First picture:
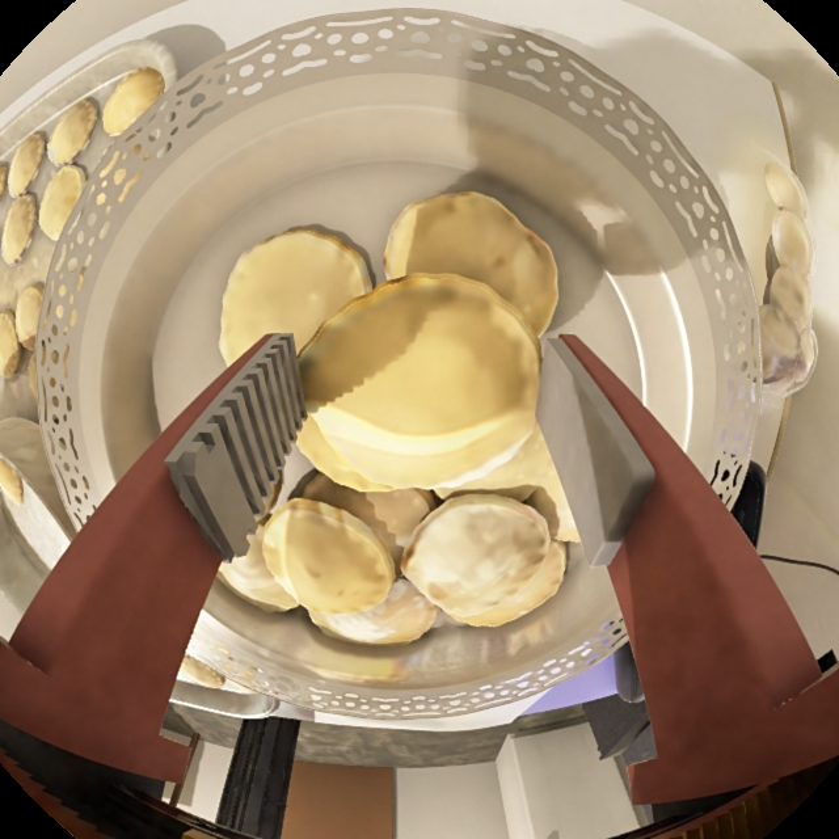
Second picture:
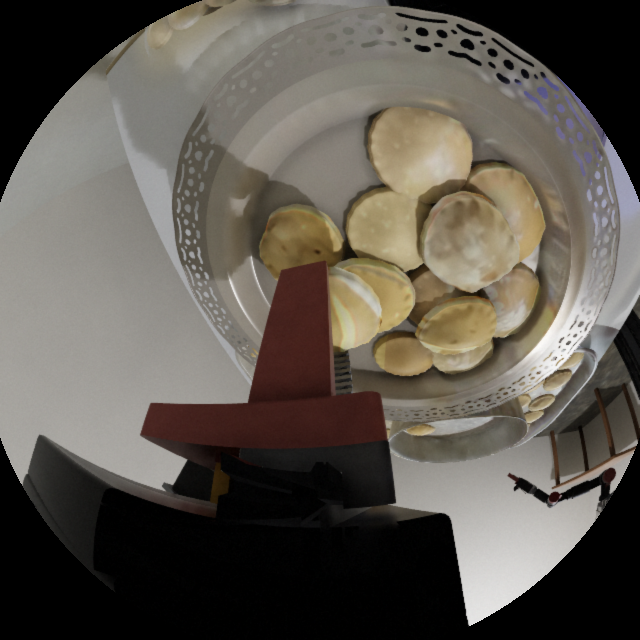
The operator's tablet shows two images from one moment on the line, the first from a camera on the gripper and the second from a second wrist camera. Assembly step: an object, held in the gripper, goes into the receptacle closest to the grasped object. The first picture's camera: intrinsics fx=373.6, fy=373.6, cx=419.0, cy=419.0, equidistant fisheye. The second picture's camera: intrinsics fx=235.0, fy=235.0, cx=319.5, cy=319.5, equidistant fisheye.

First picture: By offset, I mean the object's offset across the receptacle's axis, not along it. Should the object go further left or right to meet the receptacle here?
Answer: left

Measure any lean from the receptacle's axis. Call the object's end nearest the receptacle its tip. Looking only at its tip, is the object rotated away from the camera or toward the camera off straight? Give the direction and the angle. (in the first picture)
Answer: Toward the camera, 5°

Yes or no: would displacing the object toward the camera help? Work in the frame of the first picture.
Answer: No

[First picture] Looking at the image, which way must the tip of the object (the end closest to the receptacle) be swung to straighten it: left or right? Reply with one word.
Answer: left
